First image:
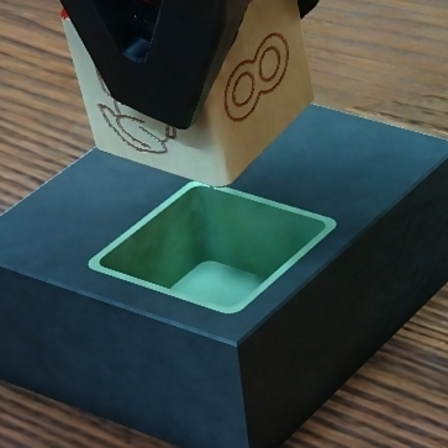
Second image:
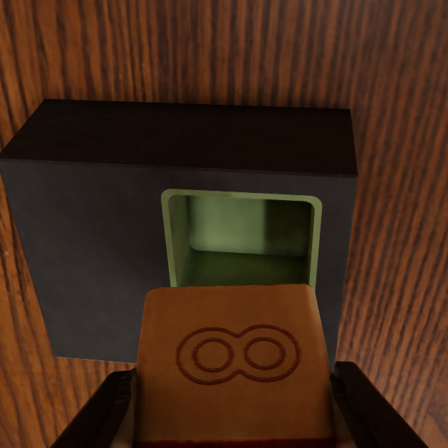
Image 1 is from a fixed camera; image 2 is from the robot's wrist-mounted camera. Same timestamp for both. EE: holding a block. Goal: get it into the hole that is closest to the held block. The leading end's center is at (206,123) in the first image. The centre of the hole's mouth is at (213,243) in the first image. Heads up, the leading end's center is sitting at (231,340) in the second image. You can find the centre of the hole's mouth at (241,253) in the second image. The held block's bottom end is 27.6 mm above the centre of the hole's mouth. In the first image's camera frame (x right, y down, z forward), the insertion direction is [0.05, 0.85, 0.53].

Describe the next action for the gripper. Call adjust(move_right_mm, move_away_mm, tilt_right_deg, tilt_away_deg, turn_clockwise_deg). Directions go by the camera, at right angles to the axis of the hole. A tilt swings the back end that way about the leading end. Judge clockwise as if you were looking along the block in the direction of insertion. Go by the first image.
adjust(-1.5, 2.4, 5, 7, -1)
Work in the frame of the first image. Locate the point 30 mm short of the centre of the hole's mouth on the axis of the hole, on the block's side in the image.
(196,106)
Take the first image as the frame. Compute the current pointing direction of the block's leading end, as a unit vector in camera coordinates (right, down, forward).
[0.11, 0.77, 0.63]
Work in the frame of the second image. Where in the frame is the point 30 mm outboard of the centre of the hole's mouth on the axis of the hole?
(225,359)
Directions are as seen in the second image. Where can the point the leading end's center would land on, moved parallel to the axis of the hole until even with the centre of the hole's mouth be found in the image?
(244,245)
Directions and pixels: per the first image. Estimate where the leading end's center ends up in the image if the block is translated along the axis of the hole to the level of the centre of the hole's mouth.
(221,249)
